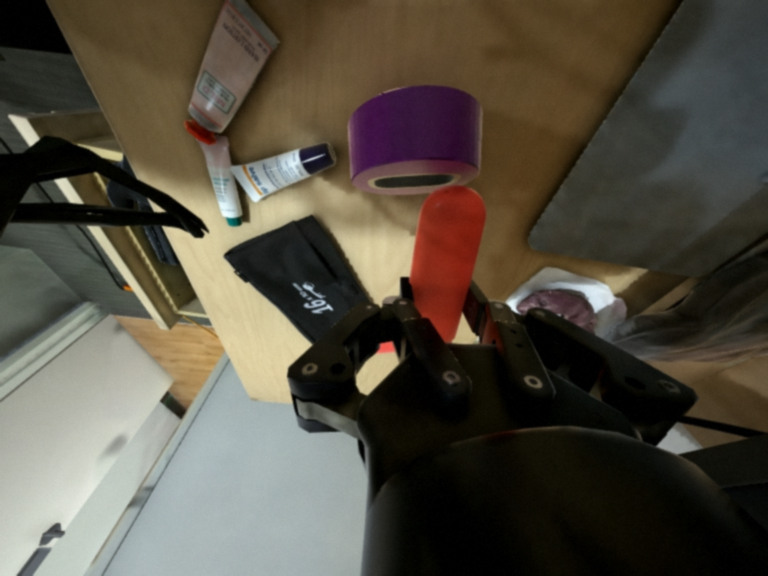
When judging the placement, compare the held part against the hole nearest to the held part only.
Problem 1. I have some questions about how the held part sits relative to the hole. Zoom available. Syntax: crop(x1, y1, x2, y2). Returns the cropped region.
crop(240, 150, 580, 490)
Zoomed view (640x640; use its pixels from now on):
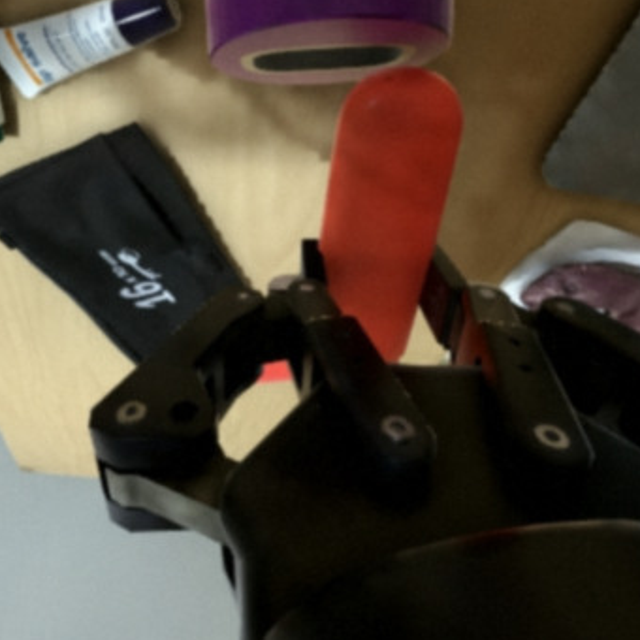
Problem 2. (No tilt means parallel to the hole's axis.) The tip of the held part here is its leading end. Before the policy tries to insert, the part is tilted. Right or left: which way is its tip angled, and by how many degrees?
Right, 8 degrees
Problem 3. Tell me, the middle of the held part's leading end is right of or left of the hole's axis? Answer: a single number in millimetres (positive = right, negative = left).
22.8
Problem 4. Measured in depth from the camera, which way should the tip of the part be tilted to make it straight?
Away from the camera
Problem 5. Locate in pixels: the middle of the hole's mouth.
[325, 59]
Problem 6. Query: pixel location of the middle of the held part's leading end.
[409, 69]
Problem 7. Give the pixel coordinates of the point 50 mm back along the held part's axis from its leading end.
[379, 222]
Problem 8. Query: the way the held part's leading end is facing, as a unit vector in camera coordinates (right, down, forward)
[0.01, -0.79, -0.61]
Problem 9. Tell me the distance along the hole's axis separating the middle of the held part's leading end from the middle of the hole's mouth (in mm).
4.3 mm
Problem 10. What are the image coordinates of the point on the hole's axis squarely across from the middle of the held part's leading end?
[326, 76]
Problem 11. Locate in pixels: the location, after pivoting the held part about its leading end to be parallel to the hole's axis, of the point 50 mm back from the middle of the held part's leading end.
[405, 248]
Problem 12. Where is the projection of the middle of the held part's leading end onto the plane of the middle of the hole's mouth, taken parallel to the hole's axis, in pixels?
[409, 52]
